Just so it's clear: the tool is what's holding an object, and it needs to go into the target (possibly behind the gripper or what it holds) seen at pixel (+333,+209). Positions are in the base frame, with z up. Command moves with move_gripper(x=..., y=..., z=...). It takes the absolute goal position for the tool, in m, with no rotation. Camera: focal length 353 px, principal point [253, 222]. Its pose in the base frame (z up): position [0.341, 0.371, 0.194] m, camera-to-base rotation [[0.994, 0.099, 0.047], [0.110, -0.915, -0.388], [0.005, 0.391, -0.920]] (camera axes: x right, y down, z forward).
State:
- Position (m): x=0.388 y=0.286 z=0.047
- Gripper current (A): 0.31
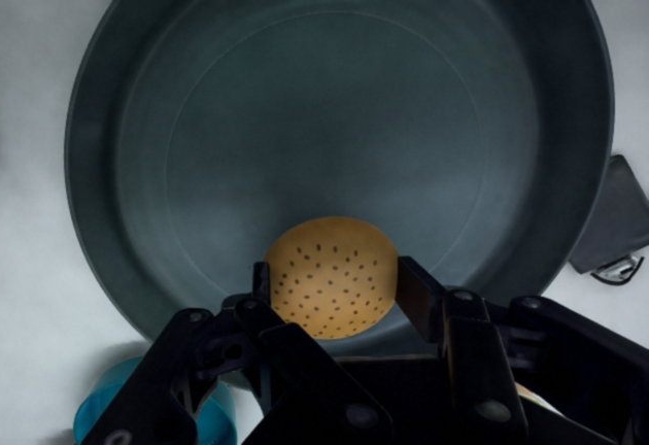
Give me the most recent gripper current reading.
0.31 A

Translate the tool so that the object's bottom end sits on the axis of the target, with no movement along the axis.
move_gripper(x=0.386, y=0.318, z=0.047)
